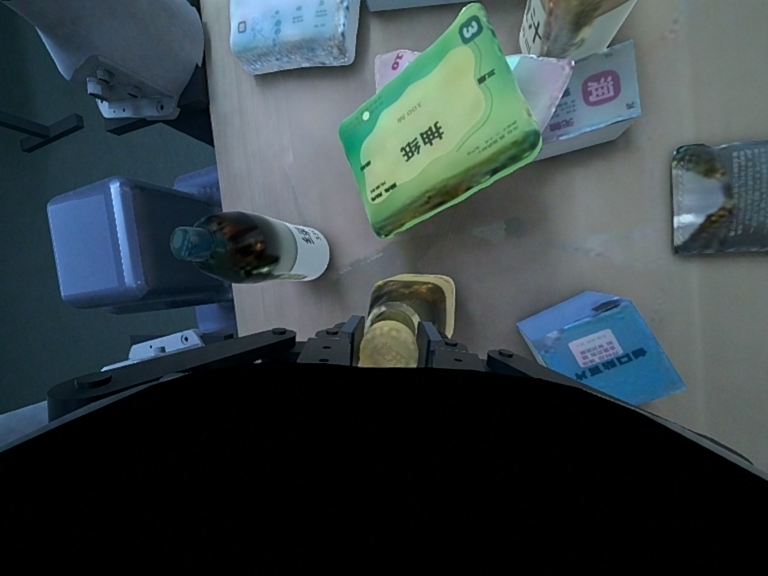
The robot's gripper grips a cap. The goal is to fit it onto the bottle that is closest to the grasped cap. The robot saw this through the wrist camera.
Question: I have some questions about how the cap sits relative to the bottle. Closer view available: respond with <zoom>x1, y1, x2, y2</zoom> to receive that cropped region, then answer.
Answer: <zoom>340, 290, 440, 390</zoom>
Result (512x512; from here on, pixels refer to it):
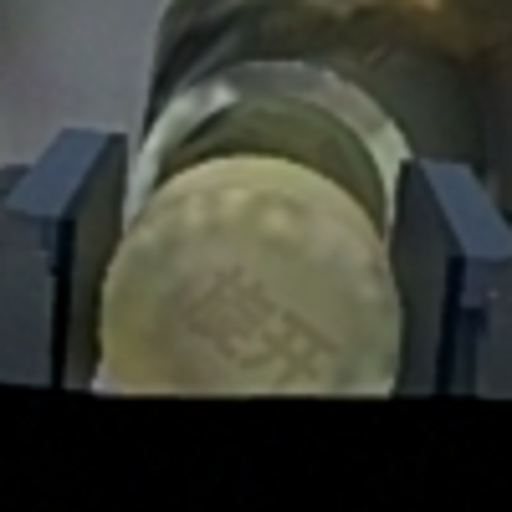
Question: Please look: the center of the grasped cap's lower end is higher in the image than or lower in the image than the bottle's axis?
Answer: lower
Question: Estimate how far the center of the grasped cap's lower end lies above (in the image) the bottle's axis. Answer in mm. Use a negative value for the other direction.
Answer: -4.4
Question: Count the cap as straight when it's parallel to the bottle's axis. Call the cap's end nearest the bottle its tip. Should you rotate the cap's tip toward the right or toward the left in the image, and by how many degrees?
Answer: Toward the right, 14°
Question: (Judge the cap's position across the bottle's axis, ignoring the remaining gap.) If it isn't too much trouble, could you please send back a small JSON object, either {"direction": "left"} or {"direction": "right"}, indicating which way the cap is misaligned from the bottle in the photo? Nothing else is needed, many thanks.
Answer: {"direction": "right"}
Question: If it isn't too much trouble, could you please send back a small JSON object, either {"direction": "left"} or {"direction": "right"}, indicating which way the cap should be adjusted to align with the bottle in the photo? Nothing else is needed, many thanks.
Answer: {"direction": "left"}
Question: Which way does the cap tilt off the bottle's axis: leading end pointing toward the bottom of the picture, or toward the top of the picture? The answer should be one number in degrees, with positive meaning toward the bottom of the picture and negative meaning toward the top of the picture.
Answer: -3
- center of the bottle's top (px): (244, 234)
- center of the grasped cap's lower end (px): (250, 286)
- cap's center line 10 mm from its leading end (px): (246, 320)
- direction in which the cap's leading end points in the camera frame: [0.06, -0.12, 0.99]
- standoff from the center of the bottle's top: 4.8 mm
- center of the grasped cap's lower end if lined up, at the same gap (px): (232, 245)
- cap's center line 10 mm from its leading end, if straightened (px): (222, 314)
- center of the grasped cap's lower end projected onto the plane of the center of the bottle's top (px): (262, 274)
